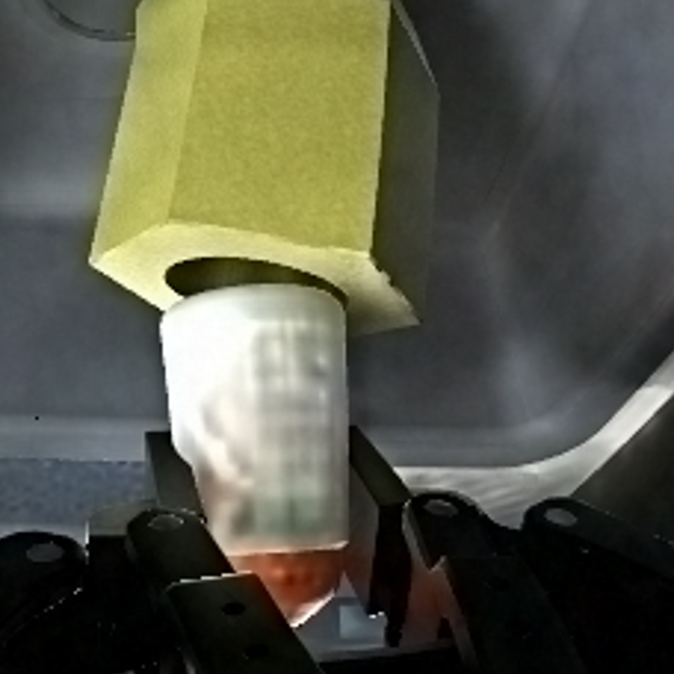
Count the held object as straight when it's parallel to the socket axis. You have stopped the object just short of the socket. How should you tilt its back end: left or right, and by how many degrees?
Left, 14°
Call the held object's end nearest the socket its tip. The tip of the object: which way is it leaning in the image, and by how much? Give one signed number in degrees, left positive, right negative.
14°
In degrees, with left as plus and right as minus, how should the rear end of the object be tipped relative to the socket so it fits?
+14°
